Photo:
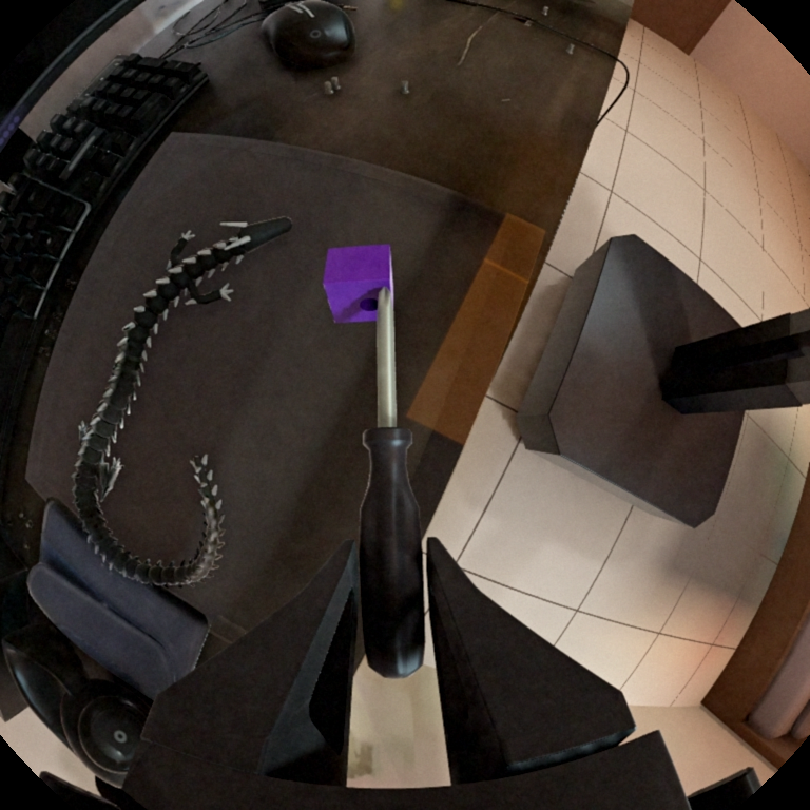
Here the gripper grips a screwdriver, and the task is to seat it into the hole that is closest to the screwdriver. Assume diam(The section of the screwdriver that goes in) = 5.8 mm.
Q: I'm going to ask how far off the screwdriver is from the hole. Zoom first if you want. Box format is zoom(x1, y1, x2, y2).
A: zoom(320, 230, 450, 360)
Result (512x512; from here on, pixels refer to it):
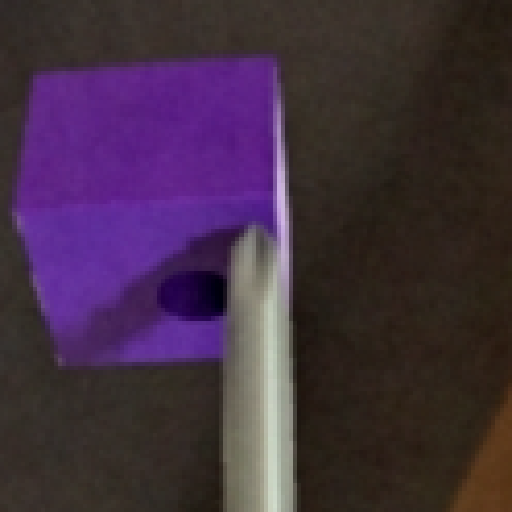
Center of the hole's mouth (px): [196, 296]
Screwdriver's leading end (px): [255, 227]
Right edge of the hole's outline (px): [235, 296]
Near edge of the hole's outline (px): [195, 269]
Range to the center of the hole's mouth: 14.0 cm
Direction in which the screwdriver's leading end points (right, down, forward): [-0.03, -0.97, 0.26]
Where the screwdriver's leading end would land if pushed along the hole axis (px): [255, 225]
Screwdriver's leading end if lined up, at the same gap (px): [196, 297]
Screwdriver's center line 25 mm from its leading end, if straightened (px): [256, 451]

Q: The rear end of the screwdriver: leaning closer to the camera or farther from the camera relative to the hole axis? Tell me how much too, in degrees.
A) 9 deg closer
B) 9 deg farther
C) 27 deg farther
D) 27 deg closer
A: B

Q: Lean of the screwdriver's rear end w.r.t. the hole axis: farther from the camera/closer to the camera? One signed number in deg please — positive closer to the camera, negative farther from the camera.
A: -9

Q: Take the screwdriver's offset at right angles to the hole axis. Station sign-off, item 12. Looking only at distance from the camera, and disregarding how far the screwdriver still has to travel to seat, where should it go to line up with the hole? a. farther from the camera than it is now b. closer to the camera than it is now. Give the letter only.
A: a

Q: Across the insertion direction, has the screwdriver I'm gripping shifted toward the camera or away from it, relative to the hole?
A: It has shifted toward the camera.
